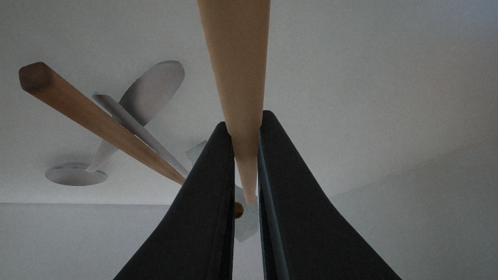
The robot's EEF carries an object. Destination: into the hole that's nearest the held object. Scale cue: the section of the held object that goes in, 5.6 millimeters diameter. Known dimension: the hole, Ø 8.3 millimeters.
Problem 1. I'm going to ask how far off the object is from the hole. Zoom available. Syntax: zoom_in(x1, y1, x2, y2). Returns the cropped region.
zoom_in(210, 160, 310, 260)
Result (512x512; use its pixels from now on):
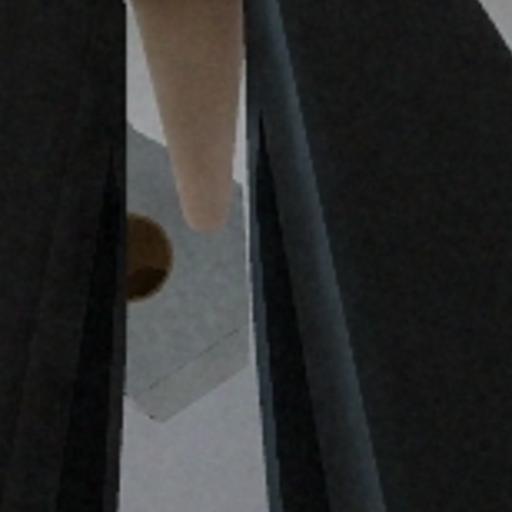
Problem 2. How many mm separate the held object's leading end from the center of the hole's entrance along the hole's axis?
Hard to tell from nearly end-on: about 4 to 22 mm. A side view would settle it.
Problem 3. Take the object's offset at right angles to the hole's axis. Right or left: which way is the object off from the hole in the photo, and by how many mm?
Right, 8 mm
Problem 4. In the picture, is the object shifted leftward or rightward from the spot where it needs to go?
It's shifted rightward.
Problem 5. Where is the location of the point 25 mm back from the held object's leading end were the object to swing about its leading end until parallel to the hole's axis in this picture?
[200, 161]
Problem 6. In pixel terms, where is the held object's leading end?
[206, 210]
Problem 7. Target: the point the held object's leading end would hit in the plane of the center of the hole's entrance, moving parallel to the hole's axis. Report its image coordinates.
[208, 228]
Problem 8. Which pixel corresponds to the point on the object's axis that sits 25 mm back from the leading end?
[202, 160]
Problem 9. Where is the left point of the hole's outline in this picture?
[89, 258]
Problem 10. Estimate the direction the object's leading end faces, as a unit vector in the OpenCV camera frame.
[0.02, 0.35, 0.94]
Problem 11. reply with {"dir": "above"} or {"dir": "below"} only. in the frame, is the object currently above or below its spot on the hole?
{"dir": "above"}
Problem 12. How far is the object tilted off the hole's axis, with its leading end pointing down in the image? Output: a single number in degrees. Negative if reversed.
0
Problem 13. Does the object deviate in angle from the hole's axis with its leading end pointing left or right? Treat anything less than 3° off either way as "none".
none
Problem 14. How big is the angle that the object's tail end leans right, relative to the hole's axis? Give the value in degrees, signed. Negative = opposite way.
0
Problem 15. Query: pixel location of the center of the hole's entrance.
[129, 257]
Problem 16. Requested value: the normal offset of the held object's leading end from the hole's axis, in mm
9
